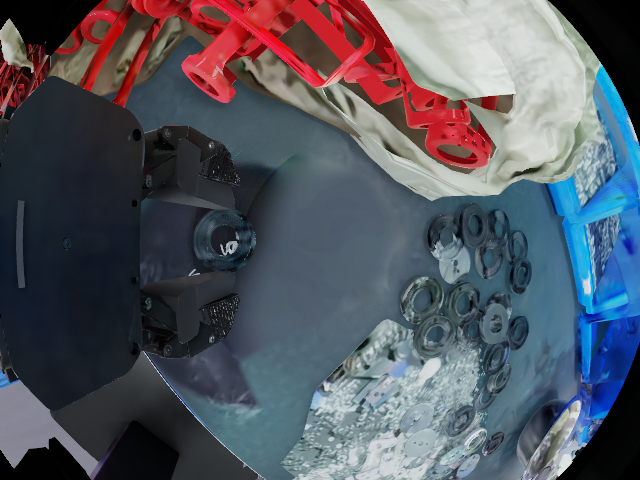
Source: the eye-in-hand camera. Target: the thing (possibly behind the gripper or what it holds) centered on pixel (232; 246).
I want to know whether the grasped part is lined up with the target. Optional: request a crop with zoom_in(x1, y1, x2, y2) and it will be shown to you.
zoom_in(180, 200, 290, 310)
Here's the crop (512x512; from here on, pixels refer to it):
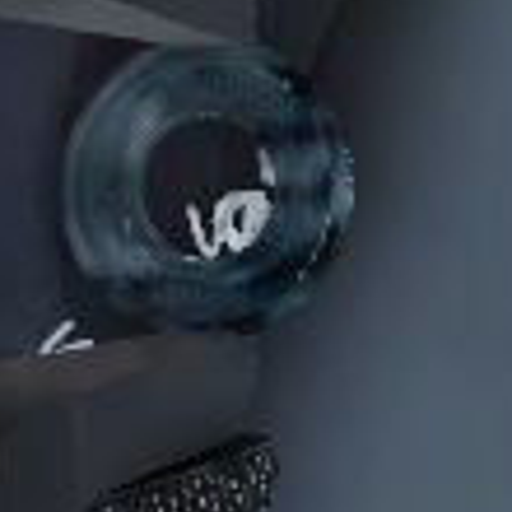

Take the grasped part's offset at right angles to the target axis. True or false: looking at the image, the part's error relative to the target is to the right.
False

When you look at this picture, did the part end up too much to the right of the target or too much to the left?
left

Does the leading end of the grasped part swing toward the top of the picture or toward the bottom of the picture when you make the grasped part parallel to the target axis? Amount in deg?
Can't tell exactly from this view: somewhere between 12° up and 17° down. I'd look again from closer, or from another side.

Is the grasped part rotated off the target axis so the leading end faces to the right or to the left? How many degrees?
Unclear from this view: somewhere between 8° left and 22° right. I'd look again from closer, or from another side.

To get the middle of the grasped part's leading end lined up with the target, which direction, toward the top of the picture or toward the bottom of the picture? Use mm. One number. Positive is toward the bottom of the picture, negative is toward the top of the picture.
5

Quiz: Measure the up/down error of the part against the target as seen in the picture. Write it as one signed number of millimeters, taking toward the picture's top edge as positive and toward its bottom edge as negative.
+5 mm

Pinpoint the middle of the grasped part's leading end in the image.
(209, 188)

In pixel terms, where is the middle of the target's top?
(243, 218)

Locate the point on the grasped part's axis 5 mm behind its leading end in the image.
(202, 187)

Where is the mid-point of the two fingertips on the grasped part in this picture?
(239, 187)

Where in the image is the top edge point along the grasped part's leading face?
(212, 41)

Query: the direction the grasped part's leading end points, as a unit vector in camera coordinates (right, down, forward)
[-0.13, 0.02, 0.99]

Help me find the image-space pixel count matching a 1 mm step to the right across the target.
6.0

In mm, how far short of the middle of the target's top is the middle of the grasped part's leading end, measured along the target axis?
Can't tell exactly from nearly end-on: probably 0 to 16 mm. A side view would settle it.

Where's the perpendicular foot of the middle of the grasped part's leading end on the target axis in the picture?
(240, 218)
